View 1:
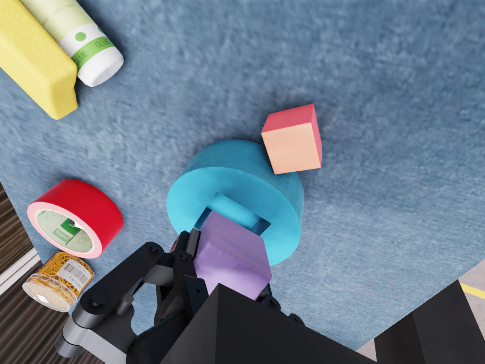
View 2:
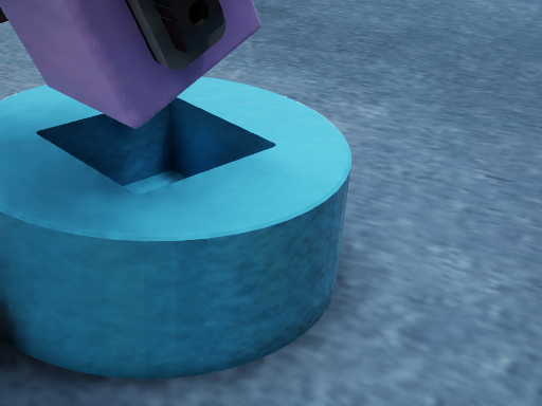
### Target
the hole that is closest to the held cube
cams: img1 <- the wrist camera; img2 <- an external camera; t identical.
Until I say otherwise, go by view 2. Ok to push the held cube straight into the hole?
Not yet. Tilt the held cube's tail end 23° to the right and 13° further from the camera, pivoting on its leading end. Twist it 2° anticlockwise, as seen from its tail end. Then push it straight in.
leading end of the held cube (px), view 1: (222, 247)
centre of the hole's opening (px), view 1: (230, 225)
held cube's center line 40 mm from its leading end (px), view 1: (220, 279)
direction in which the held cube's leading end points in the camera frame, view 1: [-0.05, -0.30, 0.95]
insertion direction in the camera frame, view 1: [0.25, -0.59, 0.77]
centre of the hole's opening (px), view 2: (157, 138)
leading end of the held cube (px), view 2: (153, 59)
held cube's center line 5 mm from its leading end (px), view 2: (147, 46)
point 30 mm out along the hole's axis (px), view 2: (157, 49)
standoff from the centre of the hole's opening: 2.71 cm
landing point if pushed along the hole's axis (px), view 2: (153, 139)
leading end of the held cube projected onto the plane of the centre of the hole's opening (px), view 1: (231, 224)
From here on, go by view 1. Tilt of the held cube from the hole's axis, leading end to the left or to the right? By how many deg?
left, 10°
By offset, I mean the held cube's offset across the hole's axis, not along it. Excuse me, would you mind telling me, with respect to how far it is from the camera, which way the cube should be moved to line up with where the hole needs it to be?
Farther from the camera
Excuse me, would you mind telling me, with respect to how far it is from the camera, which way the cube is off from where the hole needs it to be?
Too near the camera
